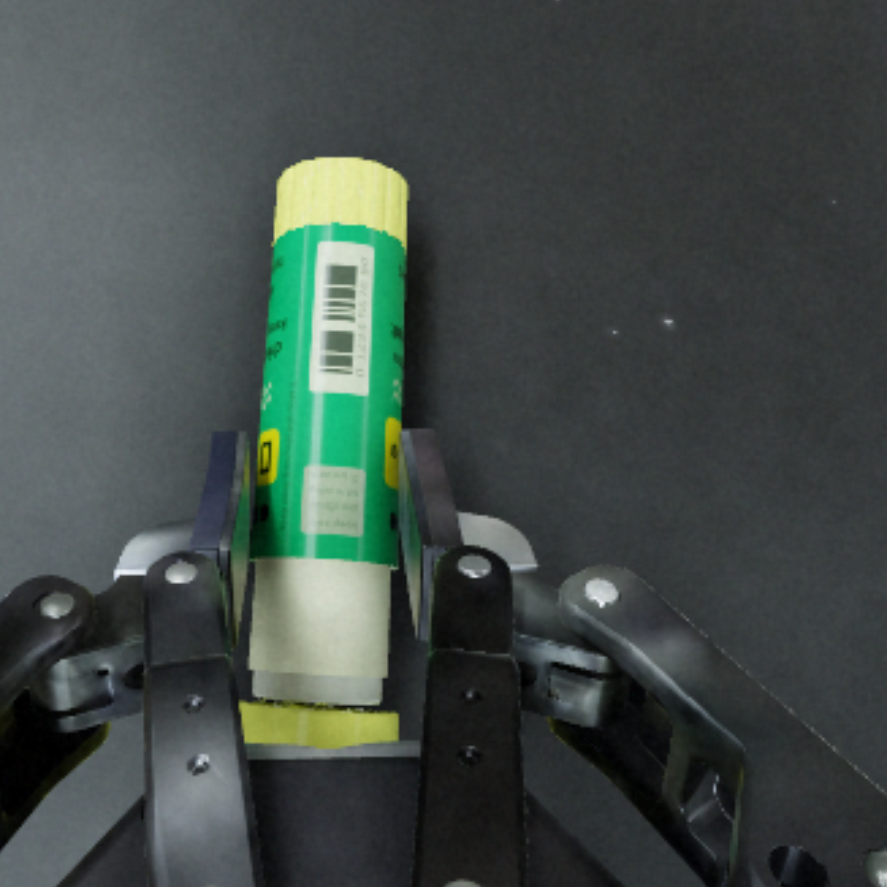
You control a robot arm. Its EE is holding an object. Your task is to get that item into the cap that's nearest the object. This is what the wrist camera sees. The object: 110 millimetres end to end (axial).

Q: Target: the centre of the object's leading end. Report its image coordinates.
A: (316, 699)
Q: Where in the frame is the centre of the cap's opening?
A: (317, 707)
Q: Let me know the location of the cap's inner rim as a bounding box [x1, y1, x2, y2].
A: [245, 701, 389, 713]
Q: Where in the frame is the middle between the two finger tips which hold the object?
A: (325, 473)
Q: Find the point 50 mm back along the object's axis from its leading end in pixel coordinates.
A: (329, 442)
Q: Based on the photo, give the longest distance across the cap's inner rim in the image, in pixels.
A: 144 px
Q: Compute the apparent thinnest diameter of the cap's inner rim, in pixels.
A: 4 px
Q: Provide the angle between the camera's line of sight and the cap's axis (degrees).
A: 89°
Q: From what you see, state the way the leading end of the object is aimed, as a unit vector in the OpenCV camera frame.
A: [-0.06, 0.94, -0.34]
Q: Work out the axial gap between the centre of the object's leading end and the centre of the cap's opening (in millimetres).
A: 1.3 mm
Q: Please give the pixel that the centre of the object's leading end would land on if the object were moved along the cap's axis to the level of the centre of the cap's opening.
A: (315, 707)
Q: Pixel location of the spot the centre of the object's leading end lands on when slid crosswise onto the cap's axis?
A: (318, 700)
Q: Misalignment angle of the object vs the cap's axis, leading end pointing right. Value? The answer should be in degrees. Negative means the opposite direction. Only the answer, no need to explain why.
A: 1
